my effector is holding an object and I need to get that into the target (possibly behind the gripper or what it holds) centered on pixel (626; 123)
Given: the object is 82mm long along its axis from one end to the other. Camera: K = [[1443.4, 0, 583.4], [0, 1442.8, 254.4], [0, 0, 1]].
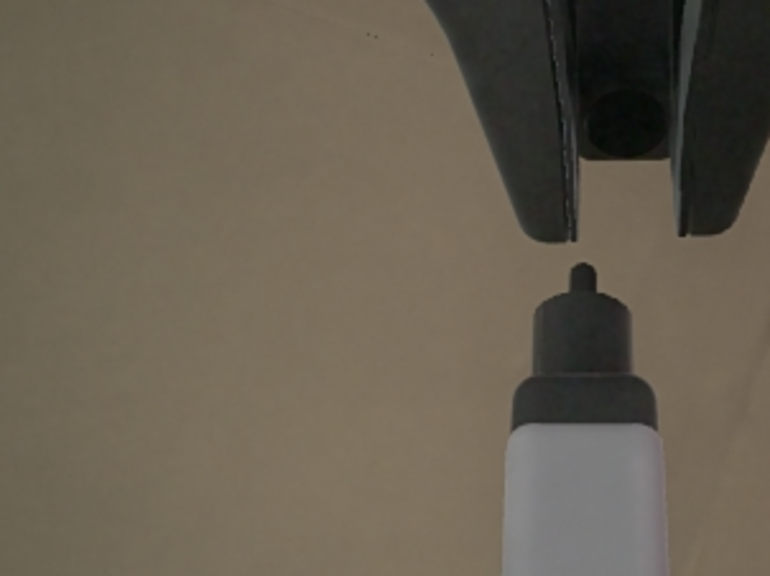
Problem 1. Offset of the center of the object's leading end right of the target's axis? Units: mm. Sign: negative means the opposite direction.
-5
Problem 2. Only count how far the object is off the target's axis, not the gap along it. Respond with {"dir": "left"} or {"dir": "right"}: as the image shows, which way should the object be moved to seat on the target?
{"dir": "right"}
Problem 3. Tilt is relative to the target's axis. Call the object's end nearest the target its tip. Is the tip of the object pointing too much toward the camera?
No
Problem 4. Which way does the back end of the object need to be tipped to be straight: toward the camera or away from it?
The back end needs to be tipped away from the camera.
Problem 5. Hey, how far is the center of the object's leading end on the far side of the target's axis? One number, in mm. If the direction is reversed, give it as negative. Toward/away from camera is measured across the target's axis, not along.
-4
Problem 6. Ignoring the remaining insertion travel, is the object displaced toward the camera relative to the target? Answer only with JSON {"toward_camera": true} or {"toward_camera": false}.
{"toward_camera": true}
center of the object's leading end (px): (582, 265)
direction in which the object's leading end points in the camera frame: [-0.01, -0.77, 0.64]
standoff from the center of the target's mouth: 20 mm
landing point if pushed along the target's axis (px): (582, 102)
